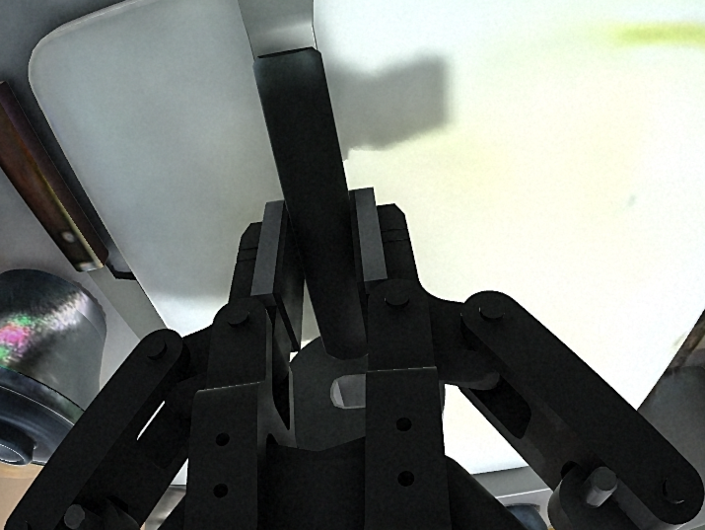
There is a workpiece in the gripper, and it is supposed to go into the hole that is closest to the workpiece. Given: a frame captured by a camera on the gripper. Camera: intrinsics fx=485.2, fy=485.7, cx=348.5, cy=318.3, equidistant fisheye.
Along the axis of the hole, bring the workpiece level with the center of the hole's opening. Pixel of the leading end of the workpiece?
(355, 371)
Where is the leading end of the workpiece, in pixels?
(350, 351)
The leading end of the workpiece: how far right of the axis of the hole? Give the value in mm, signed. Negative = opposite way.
0
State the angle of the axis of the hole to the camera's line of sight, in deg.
30 degrees
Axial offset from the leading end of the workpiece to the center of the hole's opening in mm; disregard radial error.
13 mm
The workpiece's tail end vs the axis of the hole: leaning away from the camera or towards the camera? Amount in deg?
away, 4 degrees
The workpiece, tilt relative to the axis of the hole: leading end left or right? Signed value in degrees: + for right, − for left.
1
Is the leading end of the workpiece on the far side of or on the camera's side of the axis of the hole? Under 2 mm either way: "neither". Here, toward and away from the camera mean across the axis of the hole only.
far side
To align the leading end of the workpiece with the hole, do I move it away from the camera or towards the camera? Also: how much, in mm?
towards, 8 mm
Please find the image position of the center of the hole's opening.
(359, 390)
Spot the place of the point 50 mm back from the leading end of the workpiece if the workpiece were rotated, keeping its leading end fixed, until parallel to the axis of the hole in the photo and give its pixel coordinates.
(329, 244)
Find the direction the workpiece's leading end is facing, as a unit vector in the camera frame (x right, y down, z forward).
[0.14, 0.67, 0.73]
